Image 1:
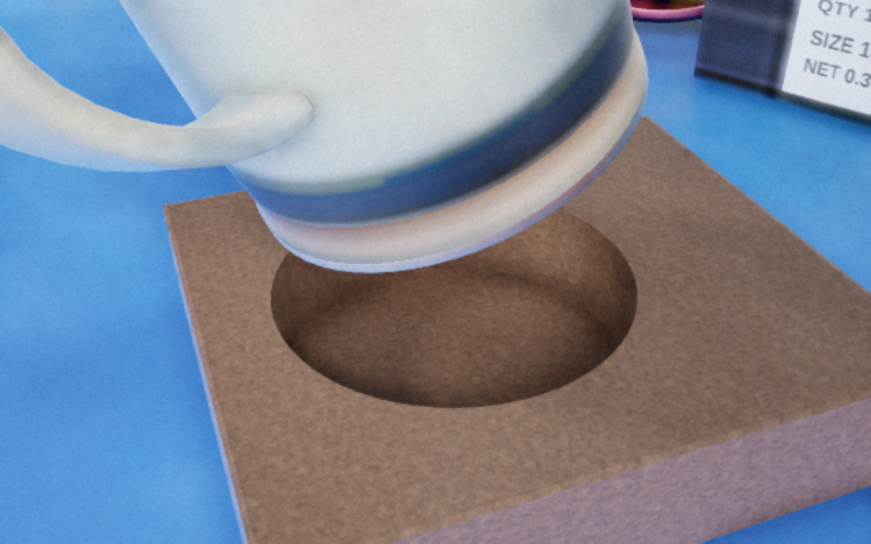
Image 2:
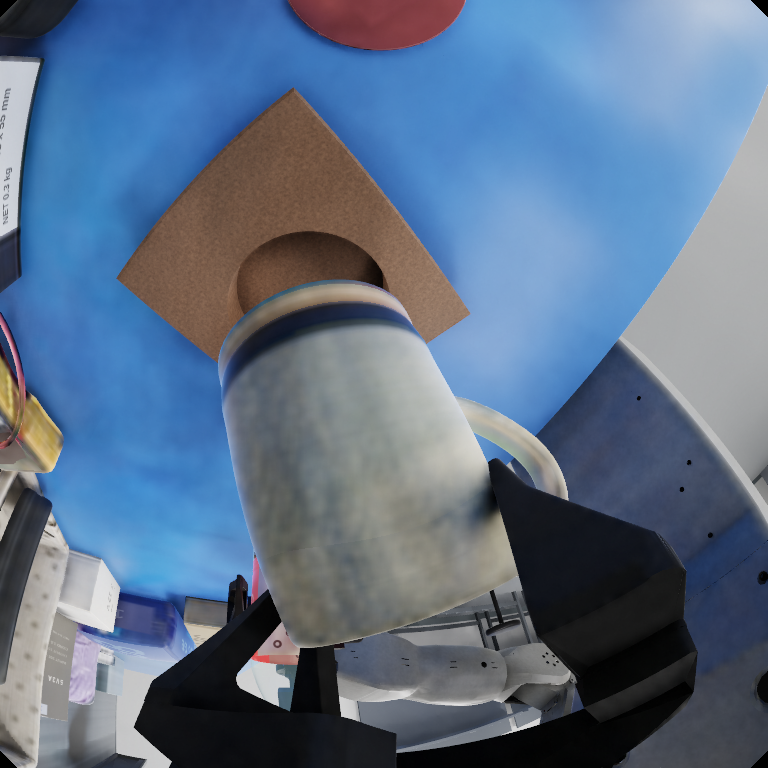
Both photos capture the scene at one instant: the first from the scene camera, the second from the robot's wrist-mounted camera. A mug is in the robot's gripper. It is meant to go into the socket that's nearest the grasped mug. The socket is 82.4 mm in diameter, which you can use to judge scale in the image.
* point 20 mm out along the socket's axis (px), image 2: (307, 331)

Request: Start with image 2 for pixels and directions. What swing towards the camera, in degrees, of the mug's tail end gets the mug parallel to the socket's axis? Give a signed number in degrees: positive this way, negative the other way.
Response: 16

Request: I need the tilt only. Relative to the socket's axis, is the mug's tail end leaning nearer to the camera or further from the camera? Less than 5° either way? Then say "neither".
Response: further
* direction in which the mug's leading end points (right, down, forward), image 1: [0.36, 0.69, 0.63]
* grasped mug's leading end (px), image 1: (446, 126)
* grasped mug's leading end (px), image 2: (317, 357)
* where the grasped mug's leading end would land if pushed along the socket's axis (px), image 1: (447, 291)
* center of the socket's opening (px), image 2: (308, 311)

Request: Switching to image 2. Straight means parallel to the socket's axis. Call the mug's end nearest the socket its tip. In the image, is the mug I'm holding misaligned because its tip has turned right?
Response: No

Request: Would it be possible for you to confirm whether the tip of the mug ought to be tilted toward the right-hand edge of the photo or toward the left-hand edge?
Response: It ought to be tilted toward the right-hand edge.
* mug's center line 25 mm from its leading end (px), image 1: (397, 18)
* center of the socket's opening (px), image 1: (453, 281)
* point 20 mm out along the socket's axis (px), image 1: (453, 206)
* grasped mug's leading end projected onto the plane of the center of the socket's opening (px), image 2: (316, 310)
